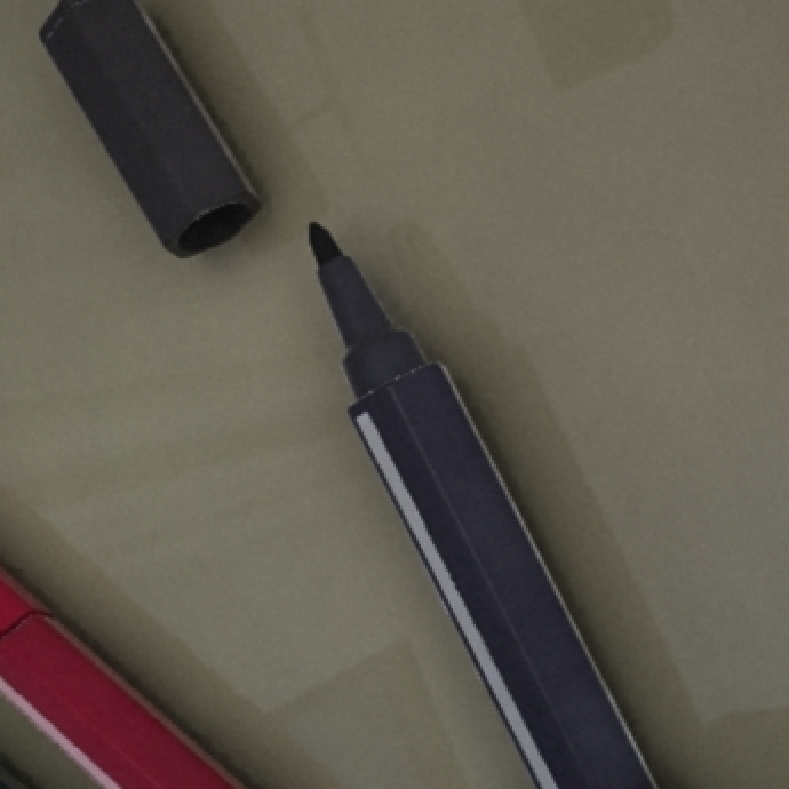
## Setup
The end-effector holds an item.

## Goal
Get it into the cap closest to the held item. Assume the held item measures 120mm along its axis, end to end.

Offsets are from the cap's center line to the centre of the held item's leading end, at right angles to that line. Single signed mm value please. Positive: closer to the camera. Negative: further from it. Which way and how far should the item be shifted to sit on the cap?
-8.6
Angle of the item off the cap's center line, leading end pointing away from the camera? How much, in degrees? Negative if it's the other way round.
-5
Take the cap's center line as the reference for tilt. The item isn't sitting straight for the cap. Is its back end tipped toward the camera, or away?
Away
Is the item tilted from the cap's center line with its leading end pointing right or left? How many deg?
right, 4 deg
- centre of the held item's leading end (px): [311, 221]
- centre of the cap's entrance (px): [214, 227]
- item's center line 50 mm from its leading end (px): [549, 692]
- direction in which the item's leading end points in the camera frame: [-0.45, -0.89, 0.01]
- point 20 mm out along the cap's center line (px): [314, 393]
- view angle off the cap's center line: 69 deg
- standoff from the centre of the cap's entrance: 7.6 mm
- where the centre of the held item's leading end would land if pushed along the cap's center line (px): [270, 154]
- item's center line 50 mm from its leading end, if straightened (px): [588, 675]
